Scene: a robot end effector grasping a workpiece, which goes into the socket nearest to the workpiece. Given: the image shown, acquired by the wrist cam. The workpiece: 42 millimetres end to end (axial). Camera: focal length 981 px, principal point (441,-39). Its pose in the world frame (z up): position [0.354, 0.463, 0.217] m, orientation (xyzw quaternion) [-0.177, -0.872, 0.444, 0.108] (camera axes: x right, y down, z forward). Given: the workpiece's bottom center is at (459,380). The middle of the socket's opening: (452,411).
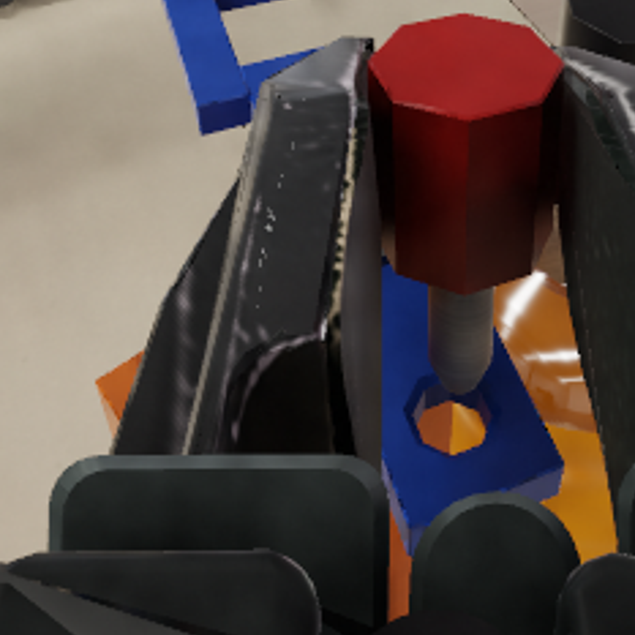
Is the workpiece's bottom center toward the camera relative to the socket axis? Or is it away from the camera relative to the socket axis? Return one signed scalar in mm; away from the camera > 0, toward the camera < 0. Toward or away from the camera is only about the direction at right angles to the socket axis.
2.2
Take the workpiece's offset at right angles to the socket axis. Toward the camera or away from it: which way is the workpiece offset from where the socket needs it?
Away
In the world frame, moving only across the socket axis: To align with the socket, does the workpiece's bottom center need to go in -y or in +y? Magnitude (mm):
+y, 1.7 mm
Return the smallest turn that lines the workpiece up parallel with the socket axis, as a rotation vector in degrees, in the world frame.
[-9, 2, 0]
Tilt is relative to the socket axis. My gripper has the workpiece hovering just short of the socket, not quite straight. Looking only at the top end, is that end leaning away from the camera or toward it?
Away from the camera.
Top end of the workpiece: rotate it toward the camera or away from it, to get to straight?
Toward
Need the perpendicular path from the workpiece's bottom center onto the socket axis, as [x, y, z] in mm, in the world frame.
[1.5, 1.7, 0.0]
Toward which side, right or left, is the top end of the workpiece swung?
left
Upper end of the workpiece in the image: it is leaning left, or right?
left
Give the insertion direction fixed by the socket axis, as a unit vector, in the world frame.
[0.00, 0.00, -1.00]
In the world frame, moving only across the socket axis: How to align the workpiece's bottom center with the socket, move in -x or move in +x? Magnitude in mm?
+x, 1.5 mm
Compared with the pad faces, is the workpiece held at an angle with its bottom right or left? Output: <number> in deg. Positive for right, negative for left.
1
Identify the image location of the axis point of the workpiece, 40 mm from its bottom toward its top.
(465,78)
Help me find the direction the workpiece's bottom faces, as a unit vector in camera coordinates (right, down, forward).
[-0.01, 0.90, 0.44]
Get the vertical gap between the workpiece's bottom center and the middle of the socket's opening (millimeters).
2.7 mm
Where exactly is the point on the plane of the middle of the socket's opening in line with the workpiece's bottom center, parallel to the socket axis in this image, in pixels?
(458,393)
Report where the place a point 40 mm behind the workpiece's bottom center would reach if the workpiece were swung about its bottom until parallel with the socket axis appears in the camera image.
(478,123)
